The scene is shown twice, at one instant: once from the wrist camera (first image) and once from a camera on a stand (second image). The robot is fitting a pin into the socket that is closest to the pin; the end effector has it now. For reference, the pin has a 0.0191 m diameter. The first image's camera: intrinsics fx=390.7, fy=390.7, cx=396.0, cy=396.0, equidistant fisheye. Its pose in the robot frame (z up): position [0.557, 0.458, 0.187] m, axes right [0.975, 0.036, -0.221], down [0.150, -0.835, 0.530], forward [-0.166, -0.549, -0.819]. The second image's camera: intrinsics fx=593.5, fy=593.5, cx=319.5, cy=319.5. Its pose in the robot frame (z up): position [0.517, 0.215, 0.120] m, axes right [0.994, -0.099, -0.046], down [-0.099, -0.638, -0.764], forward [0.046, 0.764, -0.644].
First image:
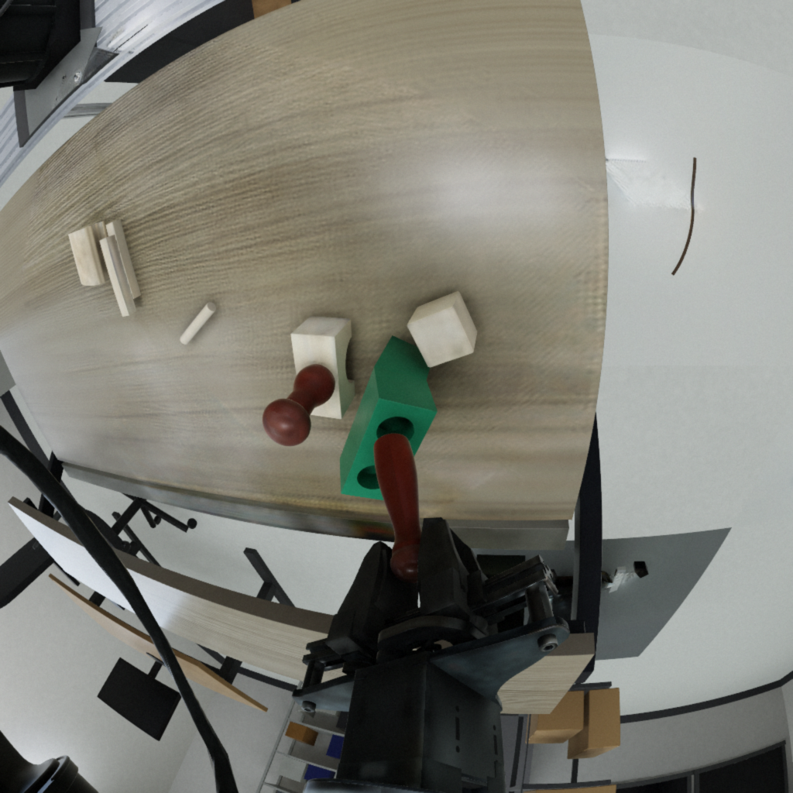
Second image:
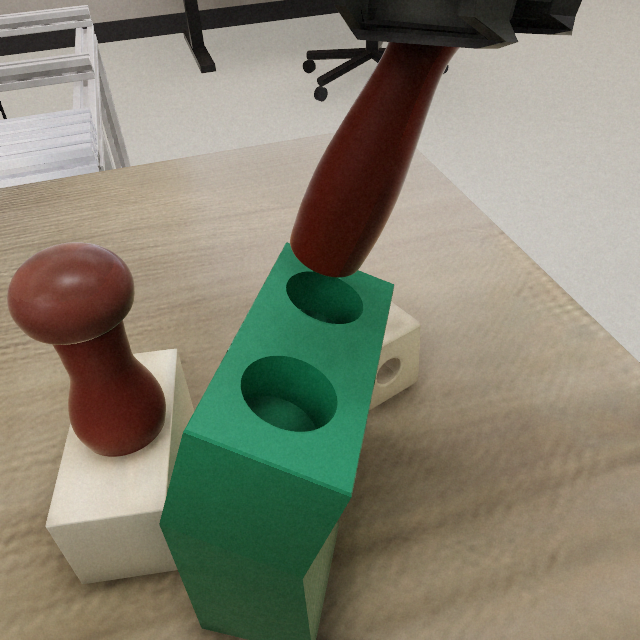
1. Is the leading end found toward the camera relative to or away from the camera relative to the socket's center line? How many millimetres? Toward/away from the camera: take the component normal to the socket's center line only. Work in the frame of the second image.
away, 0.4 mm
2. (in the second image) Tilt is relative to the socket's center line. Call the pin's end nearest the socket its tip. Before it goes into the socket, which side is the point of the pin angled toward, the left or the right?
It's angled toward the left.
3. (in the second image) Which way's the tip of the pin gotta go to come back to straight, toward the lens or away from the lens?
Toward
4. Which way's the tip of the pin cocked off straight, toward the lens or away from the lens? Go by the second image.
Away
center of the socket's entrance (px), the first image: (395, 431)
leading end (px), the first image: (391, 444)
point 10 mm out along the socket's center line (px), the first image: (398, 444)
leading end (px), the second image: (325, 252)
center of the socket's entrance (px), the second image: (325, 296)
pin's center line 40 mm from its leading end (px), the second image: (396, 98)
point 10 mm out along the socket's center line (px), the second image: (338, 264)
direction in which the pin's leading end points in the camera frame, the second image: [-0.33, 0.65, 0.68]
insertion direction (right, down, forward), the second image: [-0.30, 0.74, 0.60]
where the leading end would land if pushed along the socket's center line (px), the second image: (310, 290)
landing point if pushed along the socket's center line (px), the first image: (388, 429)
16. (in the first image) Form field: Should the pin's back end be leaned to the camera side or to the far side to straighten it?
The back end should be leaned 7° to the camera side.
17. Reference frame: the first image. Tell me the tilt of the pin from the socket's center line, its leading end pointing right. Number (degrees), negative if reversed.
0
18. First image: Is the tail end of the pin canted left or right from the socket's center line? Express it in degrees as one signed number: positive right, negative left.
0
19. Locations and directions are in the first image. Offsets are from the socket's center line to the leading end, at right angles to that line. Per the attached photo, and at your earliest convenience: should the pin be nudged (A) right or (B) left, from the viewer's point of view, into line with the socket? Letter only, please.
A
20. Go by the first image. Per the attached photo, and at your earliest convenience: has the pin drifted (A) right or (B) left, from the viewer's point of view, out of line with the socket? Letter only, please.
B
